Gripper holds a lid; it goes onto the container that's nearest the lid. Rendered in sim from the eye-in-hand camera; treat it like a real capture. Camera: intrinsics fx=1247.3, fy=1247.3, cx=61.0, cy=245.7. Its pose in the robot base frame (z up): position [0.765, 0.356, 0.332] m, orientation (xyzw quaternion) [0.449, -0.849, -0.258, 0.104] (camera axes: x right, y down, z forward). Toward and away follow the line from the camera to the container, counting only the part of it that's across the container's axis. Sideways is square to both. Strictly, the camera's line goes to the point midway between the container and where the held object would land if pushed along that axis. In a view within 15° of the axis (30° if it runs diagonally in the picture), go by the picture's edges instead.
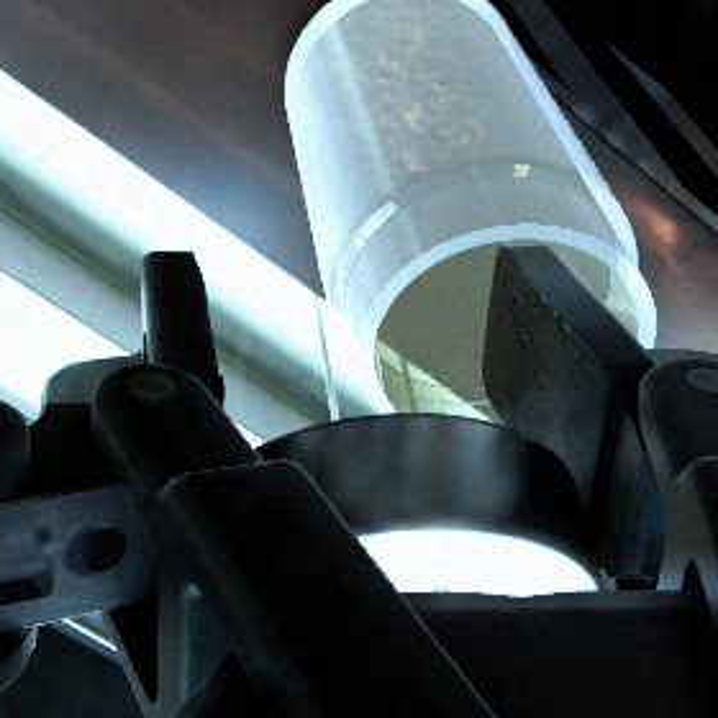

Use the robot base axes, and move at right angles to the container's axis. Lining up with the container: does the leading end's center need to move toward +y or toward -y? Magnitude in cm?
1.95 cm -y
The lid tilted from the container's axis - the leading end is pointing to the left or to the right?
right
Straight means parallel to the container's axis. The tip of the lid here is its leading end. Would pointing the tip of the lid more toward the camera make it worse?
Yes
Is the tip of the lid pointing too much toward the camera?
Yes
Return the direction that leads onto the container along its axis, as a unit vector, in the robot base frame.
[0.00, 0.00, -1.00]
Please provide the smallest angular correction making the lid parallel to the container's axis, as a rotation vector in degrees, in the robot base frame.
[8, 15, 0]
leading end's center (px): (378, 515)
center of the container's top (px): (504, 347)
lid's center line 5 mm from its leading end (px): (385, 554)
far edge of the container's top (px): (533, 451)
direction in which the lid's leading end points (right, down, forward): [0.02, -0.75, 0.66]
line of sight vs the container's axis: 40°
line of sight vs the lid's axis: 62°
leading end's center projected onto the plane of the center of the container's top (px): (347, 374)
